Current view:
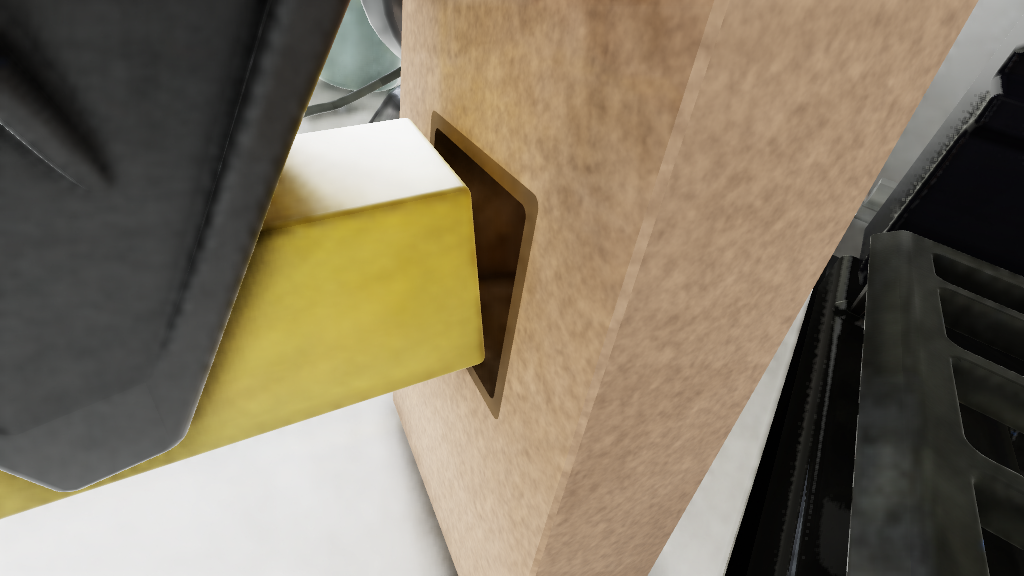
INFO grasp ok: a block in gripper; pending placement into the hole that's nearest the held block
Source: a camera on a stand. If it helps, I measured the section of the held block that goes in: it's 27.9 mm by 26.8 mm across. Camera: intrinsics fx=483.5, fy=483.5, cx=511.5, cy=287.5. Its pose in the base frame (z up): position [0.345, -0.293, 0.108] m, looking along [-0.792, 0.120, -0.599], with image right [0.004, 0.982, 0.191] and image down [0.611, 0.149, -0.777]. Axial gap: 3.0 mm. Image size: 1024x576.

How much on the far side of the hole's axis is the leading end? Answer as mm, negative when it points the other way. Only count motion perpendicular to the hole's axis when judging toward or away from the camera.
-2.9

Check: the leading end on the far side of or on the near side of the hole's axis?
Near side

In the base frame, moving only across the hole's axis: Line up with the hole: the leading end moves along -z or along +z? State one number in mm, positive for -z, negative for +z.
4.5

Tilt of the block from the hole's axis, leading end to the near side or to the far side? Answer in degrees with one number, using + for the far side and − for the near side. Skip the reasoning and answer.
-8

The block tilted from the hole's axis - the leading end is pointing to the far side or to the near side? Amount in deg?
Near side, 8°

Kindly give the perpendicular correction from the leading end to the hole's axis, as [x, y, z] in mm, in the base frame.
[-0.3, -0.1, -4.5]

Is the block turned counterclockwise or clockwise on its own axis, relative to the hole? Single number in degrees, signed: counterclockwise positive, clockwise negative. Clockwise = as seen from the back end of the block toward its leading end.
0

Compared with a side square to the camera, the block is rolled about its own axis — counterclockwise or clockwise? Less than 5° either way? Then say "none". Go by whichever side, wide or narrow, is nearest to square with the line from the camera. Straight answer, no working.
Clockwise

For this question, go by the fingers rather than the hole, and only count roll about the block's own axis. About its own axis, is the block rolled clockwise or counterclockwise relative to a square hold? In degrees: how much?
0°

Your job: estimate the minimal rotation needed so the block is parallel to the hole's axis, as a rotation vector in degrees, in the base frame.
[-10, -5, 2]

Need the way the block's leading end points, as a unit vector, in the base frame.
[-0.39, 0.90, 0.20]

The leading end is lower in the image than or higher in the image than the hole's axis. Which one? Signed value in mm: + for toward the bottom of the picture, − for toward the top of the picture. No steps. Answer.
-3.5

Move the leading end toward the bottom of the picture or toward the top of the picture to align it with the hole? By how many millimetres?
Down, 3.5 mm
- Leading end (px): (448, 235)
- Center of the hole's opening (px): (462, 257)
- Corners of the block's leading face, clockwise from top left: (410, 114), (473, 187), (487, 364), (433, 263)
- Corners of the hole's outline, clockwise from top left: (435, 125), (527, 209), (492, 402), (425, 286)
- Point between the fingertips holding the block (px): (153, 361)
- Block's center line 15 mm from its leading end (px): (341, 260)
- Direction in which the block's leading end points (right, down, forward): [0.92, -0.26, 0.30]
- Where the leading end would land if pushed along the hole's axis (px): (467, 234)
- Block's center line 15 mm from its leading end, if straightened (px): (339, 244)
